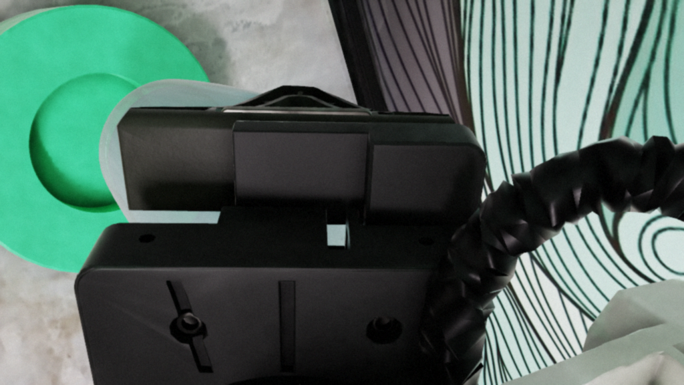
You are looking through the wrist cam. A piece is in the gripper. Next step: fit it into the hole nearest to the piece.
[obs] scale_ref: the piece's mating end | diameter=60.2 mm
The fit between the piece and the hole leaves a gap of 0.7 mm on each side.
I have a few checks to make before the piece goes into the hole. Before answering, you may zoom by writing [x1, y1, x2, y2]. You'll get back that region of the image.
[0, 0, 290, 290]
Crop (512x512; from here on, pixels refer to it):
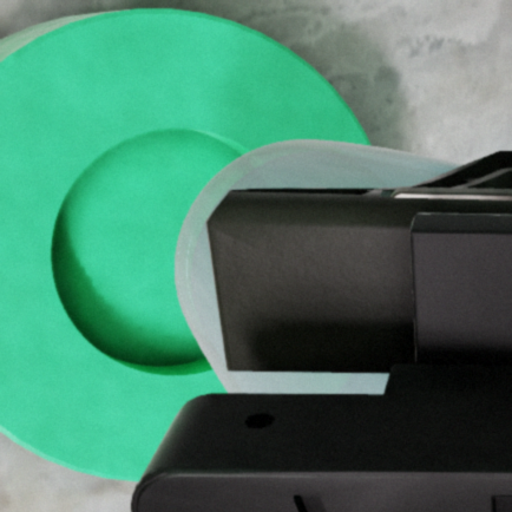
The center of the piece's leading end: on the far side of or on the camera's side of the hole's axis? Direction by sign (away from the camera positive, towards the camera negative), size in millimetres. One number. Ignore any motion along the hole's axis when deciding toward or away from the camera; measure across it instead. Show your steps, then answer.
Leading end at (291, 255), hole at (185, 254)
Gap along the axis ≈ 30.4 mm
Pushed straight in, it lands at (239, 240)
Its miss has a component of 46.4 px away from the camera
Scale that way ≈ 3.9 px/mm
Offset = 46.4 / 3.9 = 11.9 mm
=> 11.9
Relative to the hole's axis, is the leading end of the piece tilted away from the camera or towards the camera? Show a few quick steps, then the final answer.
If it were straight, the piece would be seen about 26° from end-on
It's seen about 32° from end-on
Its rear end leans 32 - 26 = 6° away from the camera, so its leading end points towards the camera
=> Towards
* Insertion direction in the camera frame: [-0.65, -0.19, 0.74]
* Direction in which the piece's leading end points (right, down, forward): [-0.65, -0.35, 0.67]
